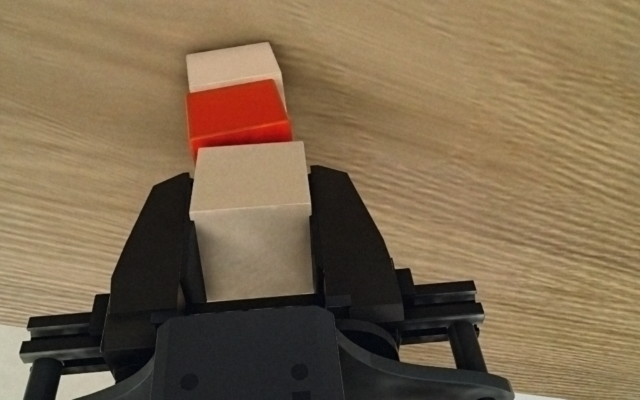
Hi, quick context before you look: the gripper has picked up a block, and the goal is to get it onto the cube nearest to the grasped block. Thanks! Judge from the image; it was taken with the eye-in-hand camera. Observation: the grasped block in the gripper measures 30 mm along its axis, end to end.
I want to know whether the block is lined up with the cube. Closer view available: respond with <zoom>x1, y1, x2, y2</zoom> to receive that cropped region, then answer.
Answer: <zoom>170, 60, 390, 280</zoom>
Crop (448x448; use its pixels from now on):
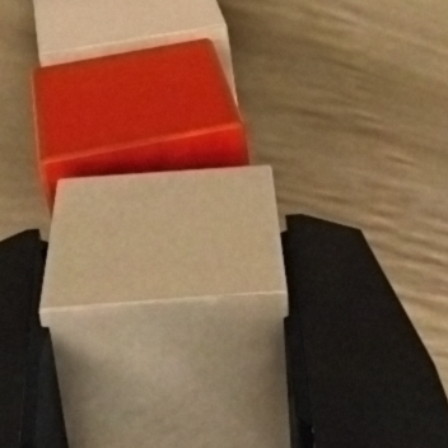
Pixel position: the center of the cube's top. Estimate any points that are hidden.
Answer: (157, 226)
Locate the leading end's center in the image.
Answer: (174, 259)
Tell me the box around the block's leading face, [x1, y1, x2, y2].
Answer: [57, 162, 279, 347]
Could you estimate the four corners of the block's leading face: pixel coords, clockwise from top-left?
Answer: (57, 176), (271, 162), (279, 333), (86, 347)
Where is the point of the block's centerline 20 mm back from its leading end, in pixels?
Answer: (174, 346)
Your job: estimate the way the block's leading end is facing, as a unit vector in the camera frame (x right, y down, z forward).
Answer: [-0.09, -0.58, 0.81]
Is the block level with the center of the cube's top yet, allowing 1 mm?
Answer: No
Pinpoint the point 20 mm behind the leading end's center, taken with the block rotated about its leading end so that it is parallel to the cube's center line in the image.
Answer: (192, 344)
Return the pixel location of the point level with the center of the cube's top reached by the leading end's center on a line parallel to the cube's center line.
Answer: (169, 235)
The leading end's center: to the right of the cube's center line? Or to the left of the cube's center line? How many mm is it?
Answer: 1.4 mm right
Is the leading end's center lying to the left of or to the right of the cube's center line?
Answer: Right
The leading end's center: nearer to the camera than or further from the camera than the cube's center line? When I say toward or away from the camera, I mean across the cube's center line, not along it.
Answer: Further
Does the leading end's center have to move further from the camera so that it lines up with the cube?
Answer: No
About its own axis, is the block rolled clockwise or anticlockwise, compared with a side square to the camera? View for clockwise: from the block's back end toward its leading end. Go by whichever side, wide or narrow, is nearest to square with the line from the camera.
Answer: Anticlockwise
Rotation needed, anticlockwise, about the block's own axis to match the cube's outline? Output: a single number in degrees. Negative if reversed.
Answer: 4
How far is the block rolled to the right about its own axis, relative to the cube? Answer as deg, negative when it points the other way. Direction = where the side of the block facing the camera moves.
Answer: 4
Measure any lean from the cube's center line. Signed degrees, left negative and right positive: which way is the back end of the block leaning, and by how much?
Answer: -7°
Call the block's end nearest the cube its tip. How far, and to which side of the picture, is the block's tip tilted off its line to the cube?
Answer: 7° to the right
